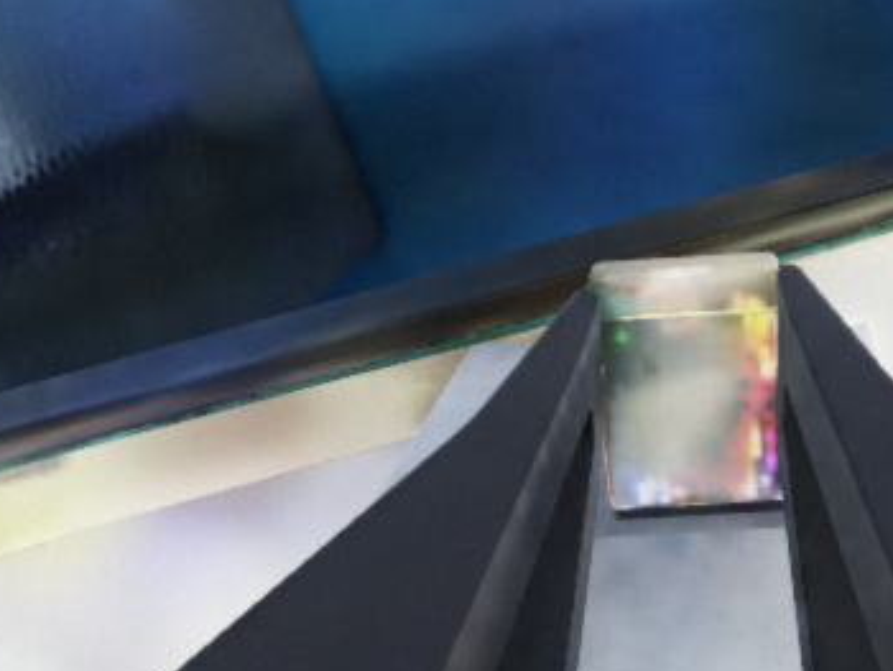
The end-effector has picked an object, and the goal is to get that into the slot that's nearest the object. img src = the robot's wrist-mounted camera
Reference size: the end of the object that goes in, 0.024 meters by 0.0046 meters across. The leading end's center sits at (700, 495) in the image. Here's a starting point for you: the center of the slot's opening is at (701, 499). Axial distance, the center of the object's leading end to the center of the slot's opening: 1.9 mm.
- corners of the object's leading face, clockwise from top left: (614, 489), (788, 478), (790, 502), (609, 513)
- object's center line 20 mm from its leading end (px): (690, 358)
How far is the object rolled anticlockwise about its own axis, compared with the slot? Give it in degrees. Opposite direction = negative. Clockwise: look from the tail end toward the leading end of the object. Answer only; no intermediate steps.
1
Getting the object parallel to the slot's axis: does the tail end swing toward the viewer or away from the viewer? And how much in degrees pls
1° away
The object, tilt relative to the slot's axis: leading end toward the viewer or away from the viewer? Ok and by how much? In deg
1° away
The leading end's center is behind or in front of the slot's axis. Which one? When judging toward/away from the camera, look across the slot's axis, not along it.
in front
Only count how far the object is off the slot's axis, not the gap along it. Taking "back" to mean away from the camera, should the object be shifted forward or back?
back
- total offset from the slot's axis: 1.8 mm
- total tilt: 1°
